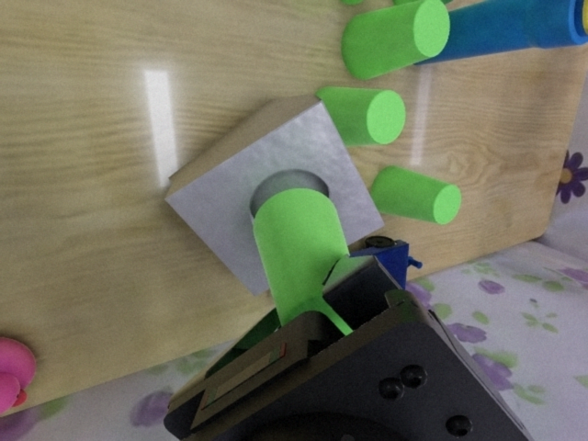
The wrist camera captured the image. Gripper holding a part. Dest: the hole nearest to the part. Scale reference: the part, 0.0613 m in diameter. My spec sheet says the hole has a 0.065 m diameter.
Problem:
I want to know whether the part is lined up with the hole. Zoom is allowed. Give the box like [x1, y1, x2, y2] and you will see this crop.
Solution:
[120, 90, 380, 350]
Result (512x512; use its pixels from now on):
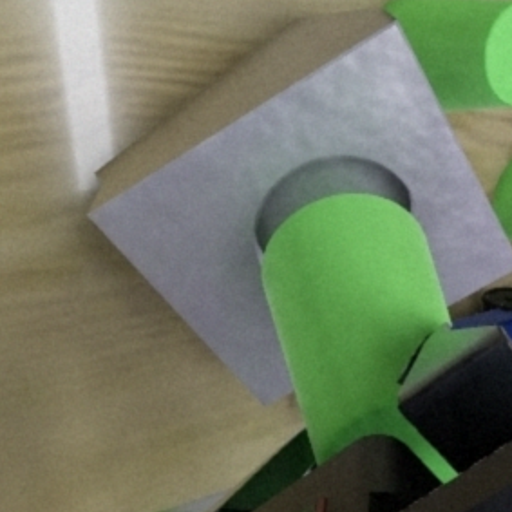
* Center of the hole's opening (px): [337, 234]
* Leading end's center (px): [346, 267]
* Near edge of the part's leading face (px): [326, 197]
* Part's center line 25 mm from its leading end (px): [359, 311]
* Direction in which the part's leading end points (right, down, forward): [-0.17, -0.56, 0.81]
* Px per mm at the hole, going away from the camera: 2.3
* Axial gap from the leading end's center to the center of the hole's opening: 21 mm
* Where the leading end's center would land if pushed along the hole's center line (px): [338, 240]
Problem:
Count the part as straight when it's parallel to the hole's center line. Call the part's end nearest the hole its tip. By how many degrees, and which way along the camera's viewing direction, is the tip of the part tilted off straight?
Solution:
5.2° toward the camera
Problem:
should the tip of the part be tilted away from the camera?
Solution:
yes
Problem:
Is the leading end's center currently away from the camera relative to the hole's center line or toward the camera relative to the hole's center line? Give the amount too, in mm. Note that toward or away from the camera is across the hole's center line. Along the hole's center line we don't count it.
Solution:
3 mm away
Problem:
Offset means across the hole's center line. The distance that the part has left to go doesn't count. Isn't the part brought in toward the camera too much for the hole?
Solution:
No
